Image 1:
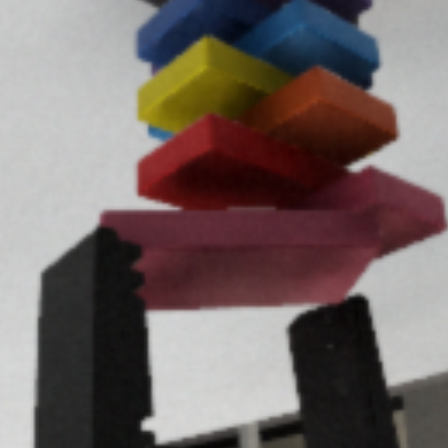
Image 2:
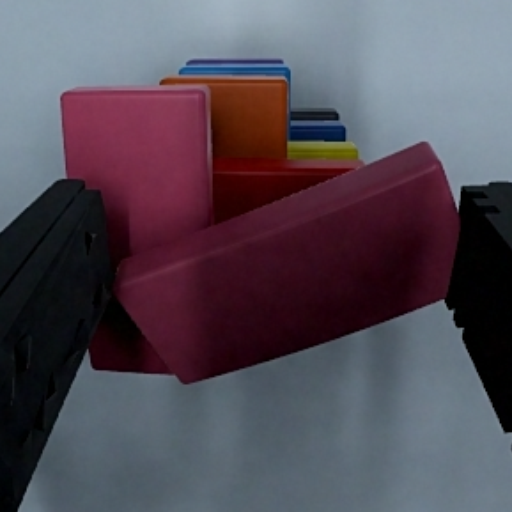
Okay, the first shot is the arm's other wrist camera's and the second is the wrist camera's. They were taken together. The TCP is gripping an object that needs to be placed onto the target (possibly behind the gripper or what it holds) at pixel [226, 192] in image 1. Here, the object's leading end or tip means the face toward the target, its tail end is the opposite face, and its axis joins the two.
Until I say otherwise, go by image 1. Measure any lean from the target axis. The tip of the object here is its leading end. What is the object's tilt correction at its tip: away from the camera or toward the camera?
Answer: The tip needs 8° toward the camera.
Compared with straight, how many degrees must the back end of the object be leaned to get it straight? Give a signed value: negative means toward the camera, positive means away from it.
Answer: +8°
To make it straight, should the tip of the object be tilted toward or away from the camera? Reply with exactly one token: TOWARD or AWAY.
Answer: TOWARD
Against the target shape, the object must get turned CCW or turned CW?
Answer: CW
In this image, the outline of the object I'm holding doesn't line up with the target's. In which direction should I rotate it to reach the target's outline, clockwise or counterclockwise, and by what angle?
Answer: Clockwise, 26°.
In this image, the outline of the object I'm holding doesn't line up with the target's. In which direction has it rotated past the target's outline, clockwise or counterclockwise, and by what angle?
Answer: Counterclockwise, 26°.
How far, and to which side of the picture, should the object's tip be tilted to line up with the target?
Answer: 7° to the right
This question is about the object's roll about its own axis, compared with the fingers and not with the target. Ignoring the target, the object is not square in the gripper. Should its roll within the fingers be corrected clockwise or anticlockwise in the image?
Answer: Clockwise
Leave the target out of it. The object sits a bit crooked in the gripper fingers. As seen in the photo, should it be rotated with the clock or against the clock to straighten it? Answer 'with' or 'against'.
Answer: with
